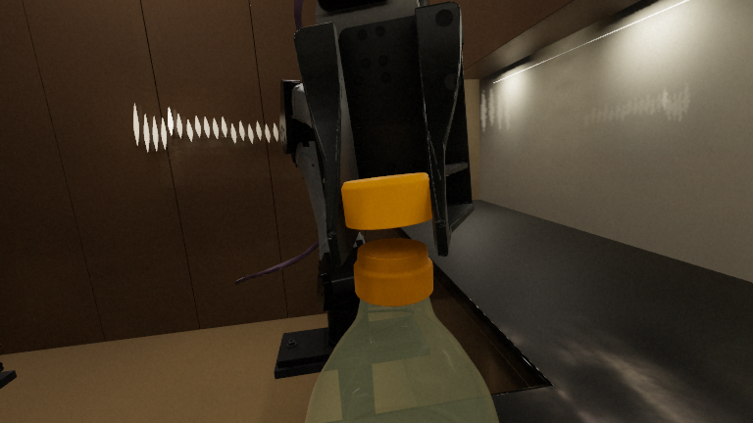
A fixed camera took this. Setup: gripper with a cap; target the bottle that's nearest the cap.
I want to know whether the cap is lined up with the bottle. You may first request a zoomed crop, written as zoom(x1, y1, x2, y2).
zoom(300, 160, 460, 320)
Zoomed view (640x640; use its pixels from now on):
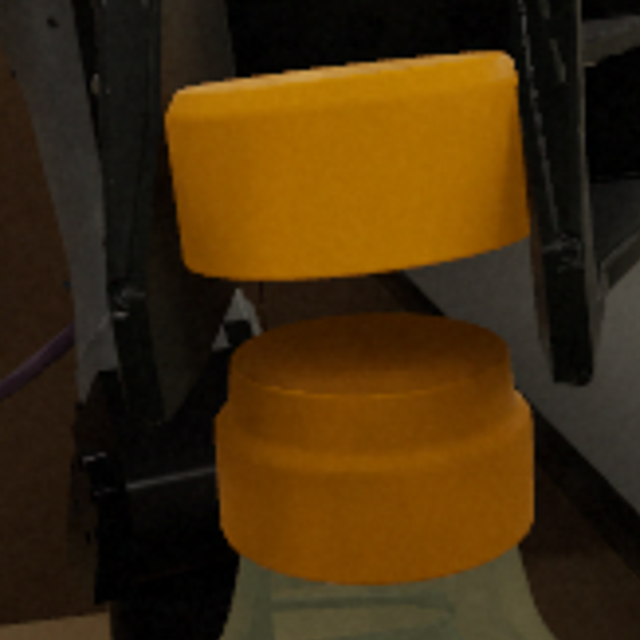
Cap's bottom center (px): (360, 242)
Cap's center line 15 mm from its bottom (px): (341, 82)
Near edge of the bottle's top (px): (370, 395)
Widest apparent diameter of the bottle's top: 279 px
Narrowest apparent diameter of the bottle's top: 83 px
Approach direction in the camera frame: [0.06, 0.98, 0.19]
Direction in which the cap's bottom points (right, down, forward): [0.12, 0.98, 0.13]
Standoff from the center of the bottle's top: 11.4 mm
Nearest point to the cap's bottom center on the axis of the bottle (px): (361, 234)
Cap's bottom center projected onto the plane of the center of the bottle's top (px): (366, 358)
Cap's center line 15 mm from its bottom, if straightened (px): (351, 81)

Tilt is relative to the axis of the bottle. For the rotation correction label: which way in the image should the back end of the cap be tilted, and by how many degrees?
Right, 3°

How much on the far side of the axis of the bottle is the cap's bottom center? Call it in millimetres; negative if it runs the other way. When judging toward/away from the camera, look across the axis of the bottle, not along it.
-3.3

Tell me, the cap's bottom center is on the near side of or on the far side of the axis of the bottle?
Near side

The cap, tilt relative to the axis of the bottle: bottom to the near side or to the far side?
Near side

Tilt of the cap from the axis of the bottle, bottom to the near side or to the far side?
Near side
